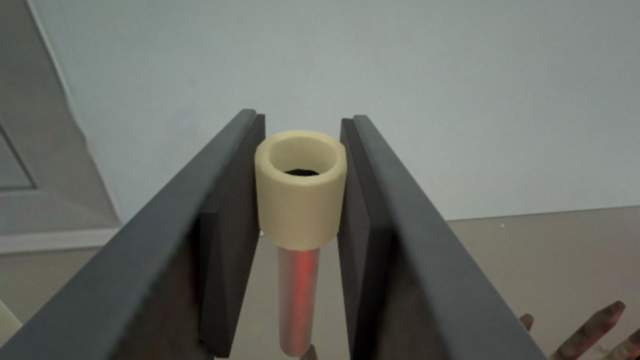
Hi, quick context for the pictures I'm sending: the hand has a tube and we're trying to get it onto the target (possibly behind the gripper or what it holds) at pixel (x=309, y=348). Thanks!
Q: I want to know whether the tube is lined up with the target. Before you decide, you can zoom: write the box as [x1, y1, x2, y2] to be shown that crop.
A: [240, 260, 340, 360]
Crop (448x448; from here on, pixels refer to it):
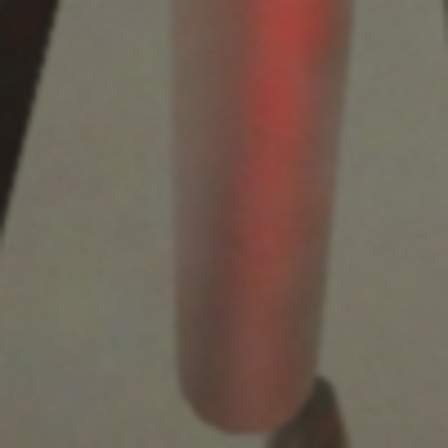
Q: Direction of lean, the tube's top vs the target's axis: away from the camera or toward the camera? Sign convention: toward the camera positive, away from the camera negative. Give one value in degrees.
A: 1
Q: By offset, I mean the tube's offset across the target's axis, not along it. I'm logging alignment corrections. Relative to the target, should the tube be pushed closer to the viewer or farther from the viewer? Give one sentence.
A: It should be pushed farther from the viewer.
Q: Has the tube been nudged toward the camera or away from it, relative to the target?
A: Toward it
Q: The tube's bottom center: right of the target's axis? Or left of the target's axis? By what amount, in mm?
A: Left, 6.0 mm
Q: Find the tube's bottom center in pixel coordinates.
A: (247, 362)
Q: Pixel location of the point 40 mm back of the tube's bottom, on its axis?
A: (259, 81)
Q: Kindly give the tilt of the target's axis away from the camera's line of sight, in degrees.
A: 26°
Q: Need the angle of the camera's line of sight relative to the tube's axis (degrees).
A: 26°
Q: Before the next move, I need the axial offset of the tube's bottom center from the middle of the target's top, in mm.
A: 9.9 mm
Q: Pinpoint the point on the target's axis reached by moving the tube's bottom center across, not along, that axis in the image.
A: (319, 342)
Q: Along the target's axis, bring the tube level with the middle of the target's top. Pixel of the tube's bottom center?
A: (245, 417)
